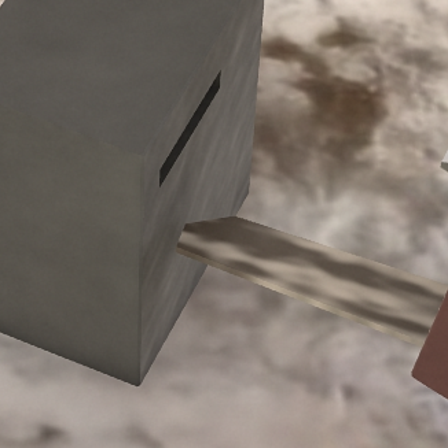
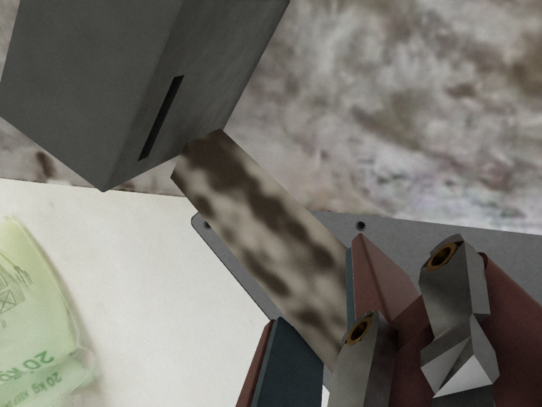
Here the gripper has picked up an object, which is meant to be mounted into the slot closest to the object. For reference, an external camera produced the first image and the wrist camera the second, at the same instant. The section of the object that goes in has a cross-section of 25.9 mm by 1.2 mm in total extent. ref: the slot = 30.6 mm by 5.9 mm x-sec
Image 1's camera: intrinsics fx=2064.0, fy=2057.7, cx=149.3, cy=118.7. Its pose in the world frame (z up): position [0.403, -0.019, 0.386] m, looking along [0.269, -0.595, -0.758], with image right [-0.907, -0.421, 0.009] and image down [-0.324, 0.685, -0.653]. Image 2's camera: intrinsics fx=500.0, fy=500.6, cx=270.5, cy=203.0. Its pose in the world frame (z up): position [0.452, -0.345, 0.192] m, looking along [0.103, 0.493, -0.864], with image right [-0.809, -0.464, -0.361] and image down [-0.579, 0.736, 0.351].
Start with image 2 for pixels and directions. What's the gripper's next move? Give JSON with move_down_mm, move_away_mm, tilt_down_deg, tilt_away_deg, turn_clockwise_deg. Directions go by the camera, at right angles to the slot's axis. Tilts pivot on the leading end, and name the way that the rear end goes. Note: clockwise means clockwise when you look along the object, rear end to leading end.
{"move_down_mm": -1.3, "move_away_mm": -20.8, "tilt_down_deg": -11, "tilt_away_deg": 6, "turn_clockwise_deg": -28}
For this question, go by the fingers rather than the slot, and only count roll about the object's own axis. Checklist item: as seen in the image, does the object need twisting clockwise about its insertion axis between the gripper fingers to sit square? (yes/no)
No
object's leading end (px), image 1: (185, 226)
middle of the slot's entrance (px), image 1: (190, 127)
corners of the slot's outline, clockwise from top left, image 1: (221, 68), (219, 87), (159, 188), (159, 169)
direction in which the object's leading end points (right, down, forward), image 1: [-0.84, -0.28, 0.46]
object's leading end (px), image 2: (186, 143)
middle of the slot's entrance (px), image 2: (160, 119)
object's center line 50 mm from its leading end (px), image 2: (285, 249)
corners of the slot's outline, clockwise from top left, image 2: (174, 77), (184, 74), (147, 156), (137, 161)
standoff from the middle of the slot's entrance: 4.3 mm
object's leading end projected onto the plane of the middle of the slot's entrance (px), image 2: (176, 136)
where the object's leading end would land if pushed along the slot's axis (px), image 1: (166, 219)
